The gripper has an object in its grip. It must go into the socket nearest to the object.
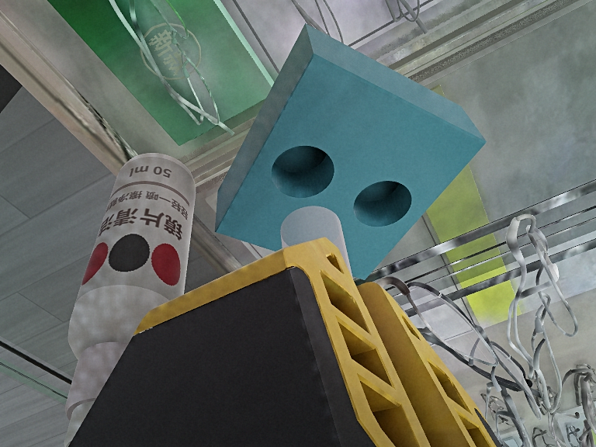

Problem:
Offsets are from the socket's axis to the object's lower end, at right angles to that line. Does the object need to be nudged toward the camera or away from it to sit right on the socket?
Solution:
Away from it

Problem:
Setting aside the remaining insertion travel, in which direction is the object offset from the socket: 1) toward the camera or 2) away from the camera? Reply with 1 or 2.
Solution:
1
